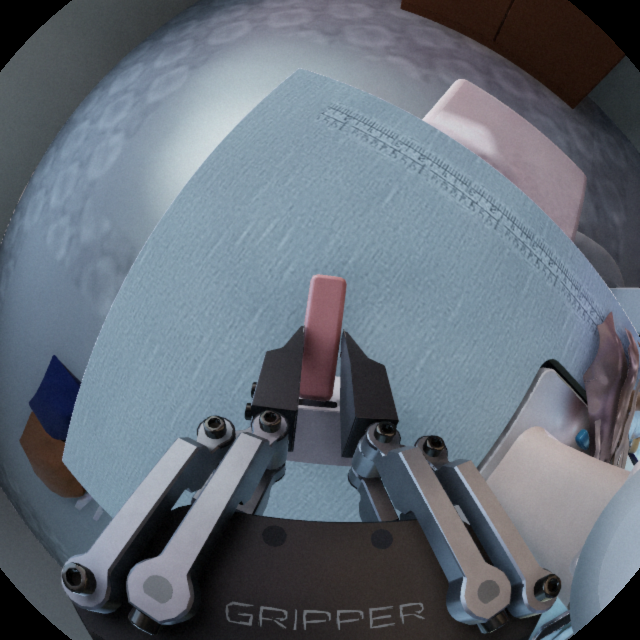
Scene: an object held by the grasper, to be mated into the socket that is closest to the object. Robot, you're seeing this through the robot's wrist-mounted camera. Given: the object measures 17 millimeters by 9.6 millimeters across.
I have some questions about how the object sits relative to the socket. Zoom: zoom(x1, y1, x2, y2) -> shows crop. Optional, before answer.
zoom(230, 240, 410, 420)
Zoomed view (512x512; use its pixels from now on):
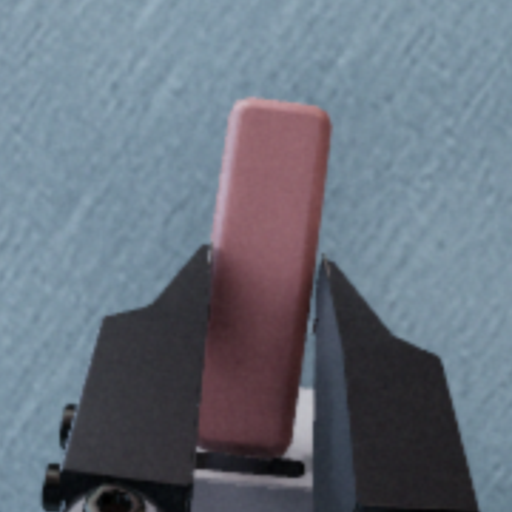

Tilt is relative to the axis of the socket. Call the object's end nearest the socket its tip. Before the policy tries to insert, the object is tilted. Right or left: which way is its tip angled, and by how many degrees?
Left, 3 degrees

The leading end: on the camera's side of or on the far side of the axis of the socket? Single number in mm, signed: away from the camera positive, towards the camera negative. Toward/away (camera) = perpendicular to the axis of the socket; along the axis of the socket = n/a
0.8

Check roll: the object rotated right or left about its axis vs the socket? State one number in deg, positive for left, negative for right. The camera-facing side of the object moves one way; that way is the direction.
-2

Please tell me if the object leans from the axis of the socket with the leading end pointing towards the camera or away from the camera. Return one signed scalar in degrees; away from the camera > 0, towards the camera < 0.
-7

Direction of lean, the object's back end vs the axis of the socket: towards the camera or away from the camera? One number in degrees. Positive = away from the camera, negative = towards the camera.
7
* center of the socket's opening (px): [246, 464]
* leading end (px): [236, 452]
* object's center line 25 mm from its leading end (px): [257, 299]
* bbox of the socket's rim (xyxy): [183, 450, 305, 478]
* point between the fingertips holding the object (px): [263, 254]
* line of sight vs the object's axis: 82 degrees
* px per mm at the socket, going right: 6.3
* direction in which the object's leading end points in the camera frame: [-0.13, 0.98, -0.14]
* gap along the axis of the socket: 1.6 mm
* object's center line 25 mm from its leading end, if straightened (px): [247, 298]
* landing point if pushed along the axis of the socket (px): [235, 462]
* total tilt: 7 degrees
